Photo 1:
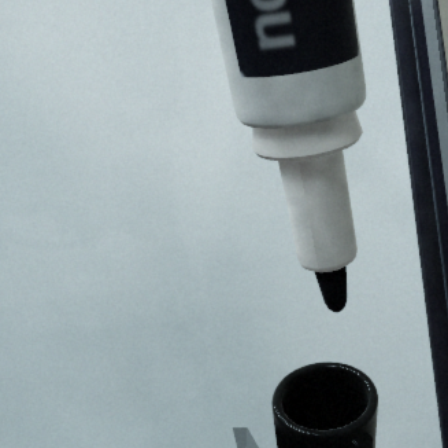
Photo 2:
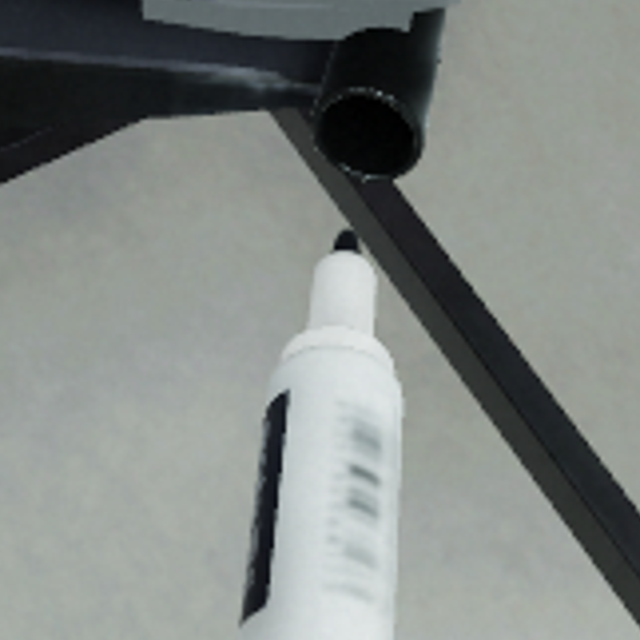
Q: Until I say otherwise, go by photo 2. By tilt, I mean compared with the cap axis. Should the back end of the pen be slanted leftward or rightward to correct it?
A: It should be slanted leftward.
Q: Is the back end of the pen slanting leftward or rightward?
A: It slants rightward.
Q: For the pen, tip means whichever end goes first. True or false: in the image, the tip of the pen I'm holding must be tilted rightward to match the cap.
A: True
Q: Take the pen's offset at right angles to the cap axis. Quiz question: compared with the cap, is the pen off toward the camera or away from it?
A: Away from it
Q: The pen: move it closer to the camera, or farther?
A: Closer
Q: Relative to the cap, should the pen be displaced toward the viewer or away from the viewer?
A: Toward the viewer
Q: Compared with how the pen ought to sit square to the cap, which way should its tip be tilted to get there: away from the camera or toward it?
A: Toward it
